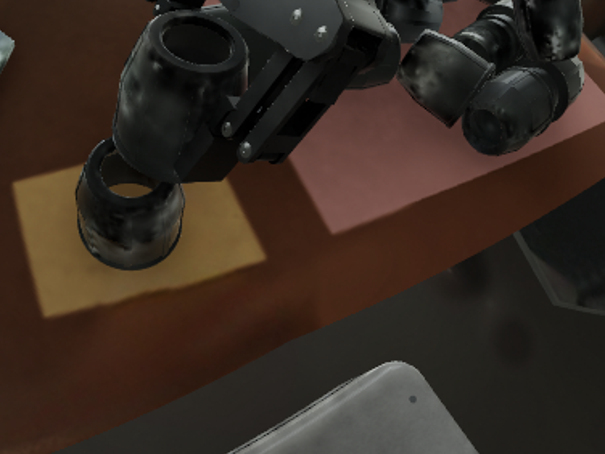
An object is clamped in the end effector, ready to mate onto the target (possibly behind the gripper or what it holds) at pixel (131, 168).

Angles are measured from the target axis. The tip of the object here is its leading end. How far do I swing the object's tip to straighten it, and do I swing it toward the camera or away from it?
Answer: 6.8°, away from the camera

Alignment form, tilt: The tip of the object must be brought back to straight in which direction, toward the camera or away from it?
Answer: The tip must be brought back 6.8° away from the camera.

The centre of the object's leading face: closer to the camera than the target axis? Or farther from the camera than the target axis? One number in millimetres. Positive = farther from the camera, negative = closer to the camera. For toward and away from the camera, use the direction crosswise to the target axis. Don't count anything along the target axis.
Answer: 13

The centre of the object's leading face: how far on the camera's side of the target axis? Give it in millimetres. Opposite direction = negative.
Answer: -13

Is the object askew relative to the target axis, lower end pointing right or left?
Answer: Left

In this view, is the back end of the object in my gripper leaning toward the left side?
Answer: No
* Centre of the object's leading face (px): (173, 134)
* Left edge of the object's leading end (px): (112, 124)
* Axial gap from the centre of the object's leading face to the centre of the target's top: 6 mm
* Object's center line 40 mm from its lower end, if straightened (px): (184, 62)
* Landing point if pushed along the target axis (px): (171, 143)
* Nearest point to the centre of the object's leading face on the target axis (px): (131, 159)
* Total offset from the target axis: 20 mm
